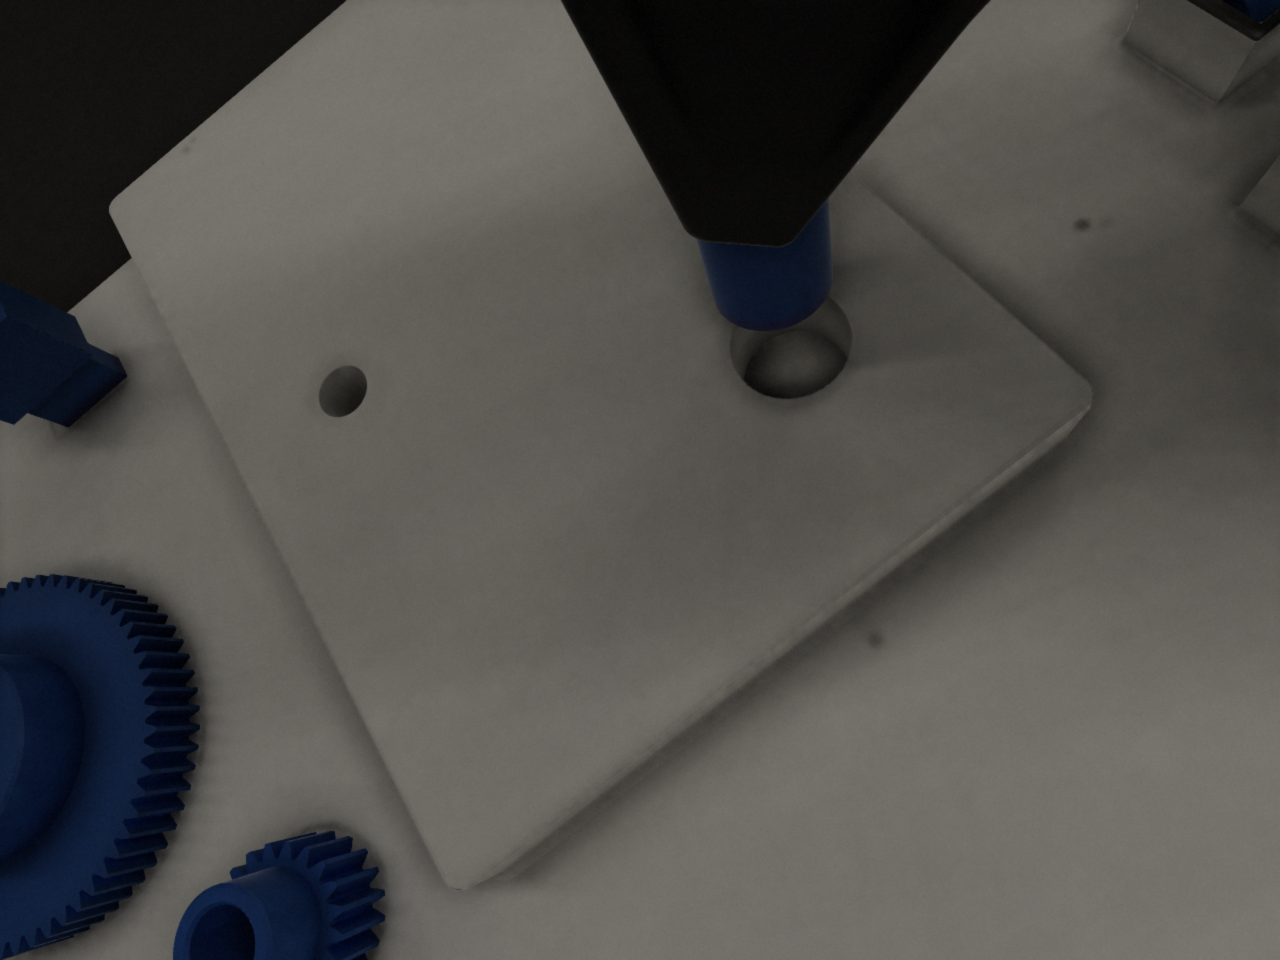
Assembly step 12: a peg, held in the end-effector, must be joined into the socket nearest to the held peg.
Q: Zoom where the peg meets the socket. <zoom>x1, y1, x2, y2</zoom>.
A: <zoom>650, 140, 950, 440</zoom>
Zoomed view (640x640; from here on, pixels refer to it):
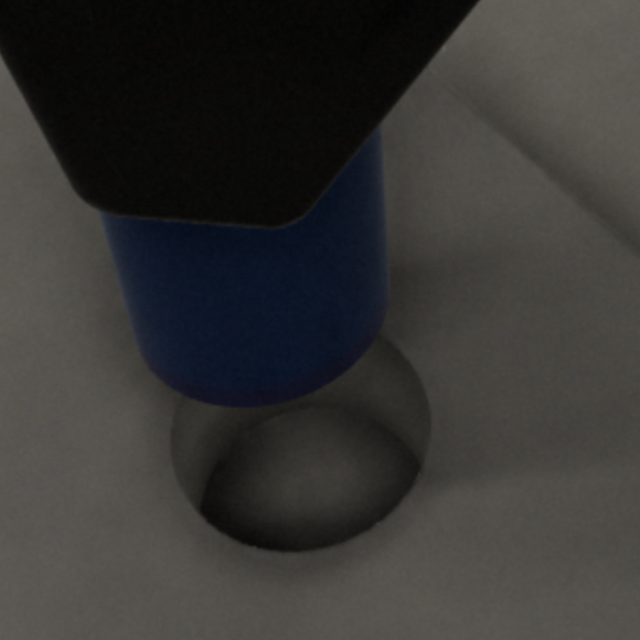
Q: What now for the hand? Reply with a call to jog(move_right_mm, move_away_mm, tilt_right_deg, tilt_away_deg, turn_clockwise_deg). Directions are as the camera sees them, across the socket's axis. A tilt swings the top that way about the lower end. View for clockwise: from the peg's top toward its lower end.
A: jog(0.9, -5.0, -1, -9, 0)
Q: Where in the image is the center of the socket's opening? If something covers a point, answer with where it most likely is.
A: (297, 431)
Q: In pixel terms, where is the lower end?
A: (259, 305)
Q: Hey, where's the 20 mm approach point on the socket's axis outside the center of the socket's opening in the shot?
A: (268, 273)
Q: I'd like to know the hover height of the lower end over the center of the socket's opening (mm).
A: 8 mm
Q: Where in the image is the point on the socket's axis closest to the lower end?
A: (286, 371)
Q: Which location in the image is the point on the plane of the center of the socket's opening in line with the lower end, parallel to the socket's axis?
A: (272, 368)
